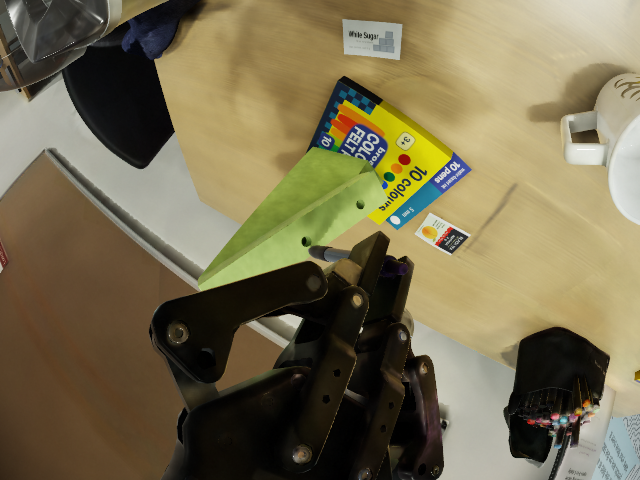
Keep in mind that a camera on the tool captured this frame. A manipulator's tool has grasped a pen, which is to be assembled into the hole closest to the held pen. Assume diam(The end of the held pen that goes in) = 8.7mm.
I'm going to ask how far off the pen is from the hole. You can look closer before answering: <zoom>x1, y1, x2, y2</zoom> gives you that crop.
<zoom>260, 200, 360, 300</zoom>
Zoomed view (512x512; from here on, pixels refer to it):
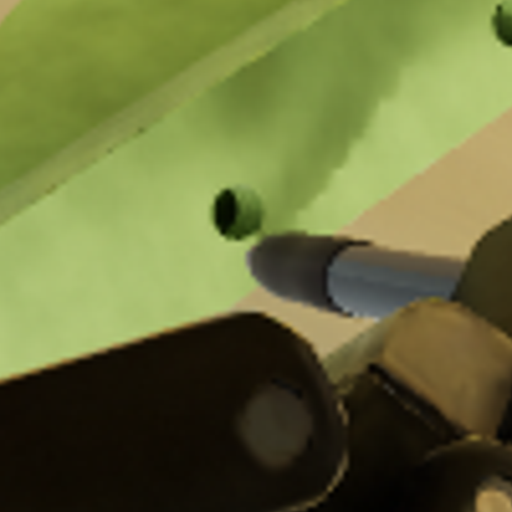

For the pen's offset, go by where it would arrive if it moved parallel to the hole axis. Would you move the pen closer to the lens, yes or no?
Yes

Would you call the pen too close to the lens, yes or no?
No

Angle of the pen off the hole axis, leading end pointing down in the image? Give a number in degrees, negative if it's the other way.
1

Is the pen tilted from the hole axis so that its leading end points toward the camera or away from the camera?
Away

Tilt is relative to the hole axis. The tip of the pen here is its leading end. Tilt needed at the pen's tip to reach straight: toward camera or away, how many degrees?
Toward, 6°

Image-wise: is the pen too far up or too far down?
Too far down

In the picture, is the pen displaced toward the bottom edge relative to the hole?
Yes
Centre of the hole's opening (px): (238, 212)
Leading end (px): (254, 258)
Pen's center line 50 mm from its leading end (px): (354, 279)
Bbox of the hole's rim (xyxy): [211, 184, 264, 240]
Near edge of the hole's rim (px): (212, 207)
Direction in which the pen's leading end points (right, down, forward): [-0.31, -0.02, 0.95]
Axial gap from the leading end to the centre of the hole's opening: 2.4 mm
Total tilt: 6°
